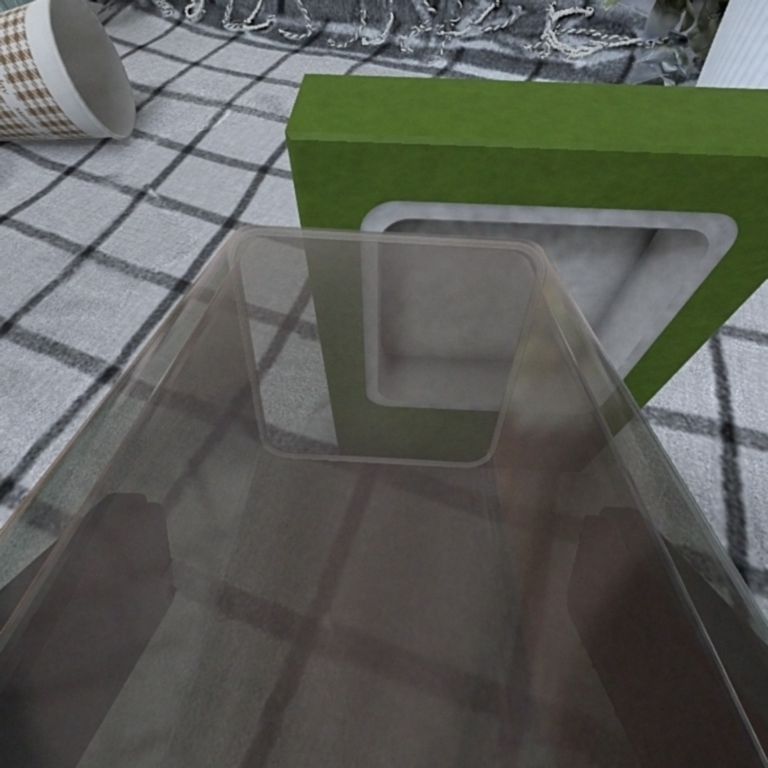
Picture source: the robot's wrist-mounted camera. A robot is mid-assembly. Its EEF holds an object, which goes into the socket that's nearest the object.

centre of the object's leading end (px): (382, 367)
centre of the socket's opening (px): (507, 336)
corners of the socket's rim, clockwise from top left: (377, 217), (724, 230), (587, 409), (377, 400)
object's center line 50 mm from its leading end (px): (368, 602)
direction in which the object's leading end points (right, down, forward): [0.03, -0.60, 0.80]
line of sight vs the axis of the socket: 50°
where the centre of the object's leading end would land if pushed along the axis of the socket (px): (384, 330)
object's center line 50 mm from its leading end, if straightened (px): (365, 637)
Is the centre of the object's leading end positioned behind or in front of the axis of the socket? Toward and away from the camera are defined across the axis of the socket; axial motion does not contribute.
in front
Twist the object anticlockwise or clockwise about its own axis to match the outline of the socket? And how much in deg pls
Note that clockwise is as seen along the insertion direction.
anticlockwise, 1°
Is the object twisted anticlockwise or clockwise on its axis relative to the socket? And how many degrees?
clockwise, 1°
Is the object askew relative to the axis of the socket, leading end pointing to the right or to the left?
left
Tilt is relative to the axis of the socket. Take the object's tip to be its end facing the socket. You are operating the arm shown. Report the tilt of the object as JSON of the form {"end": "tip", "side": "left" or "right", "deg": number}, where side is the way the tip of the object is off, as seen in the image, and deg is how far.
{"end": "tip", "side": "left", "deg": 3}
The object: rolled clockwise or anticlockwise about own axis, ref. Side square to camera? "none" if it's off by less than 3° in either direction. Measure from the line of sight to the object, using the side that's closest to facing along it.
none
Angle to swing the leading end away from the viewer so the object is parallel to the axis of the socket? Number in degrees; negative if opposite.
-18
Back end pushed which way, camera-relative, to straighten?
Away from the camera.
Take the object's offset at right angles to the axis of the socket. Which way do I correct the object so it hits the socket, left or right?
right
